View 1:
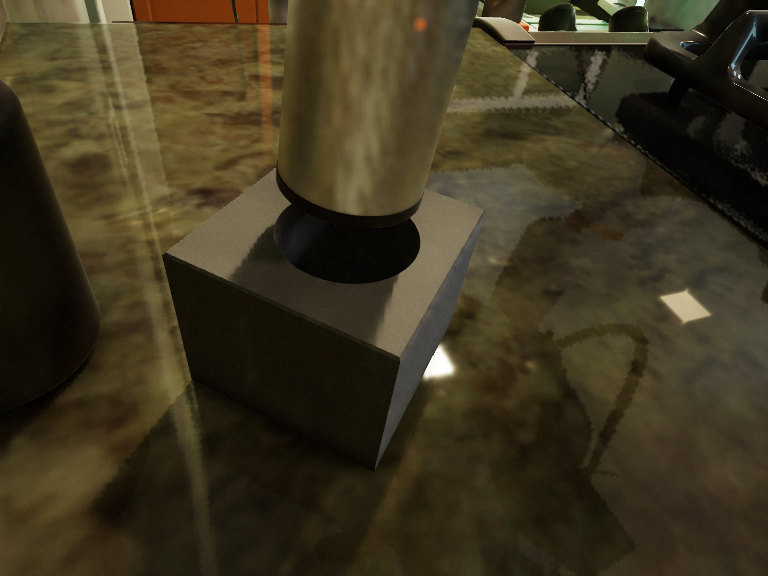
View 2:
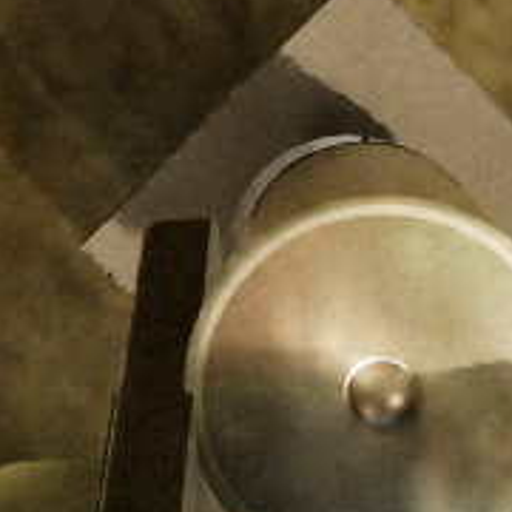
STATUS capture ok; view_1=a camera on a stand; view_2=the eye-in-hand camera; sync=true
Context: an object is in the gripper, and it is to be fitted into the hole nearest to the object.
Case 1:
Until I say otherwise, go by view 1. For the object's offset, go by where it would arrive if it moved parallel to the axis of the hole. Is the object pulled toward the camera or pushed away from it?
pushed
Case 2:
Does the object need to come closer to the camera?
Yes.
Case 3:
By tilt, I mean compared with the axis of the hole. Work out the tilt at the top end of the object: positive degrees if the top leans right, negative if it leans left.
+4°
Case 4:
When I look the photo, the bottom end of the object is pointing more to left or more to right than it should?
left
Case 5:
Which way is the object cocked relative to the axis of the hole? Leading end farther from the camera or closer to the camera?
closer
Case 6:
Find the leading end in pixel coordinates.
(350, 184)
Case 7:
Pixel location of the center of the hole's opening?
(348, 233)
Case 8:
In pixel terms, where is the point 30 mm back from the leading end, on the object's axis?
(376, 35)
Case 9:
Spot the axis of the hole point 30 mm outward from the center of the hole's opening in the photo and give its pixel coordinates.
(360, 104)
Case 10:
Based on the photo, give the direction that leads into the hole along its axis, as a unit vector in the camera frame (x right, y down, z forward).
[-0.12, 0.71, 0.69]
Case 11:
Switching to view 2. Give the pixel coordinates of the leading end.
(364, 263)
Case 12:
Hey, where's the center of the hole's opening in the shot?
(348, 258)
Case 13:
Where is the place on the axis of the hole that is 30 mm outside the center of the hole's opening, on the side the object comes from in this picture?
(348, 268)
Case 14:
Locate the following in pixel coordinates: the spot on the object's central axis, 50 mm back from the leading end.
(372, 327)
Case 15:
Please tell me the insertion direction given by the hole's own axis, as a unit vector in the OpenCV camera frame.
[0.02, -0.06, 1.00]
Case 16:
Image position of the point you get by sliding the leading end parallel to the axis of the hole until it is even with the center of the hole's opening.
(364, 259)
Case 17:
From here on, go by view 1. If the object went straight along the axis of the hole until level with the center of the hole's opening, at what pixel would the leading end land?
(346, 227)
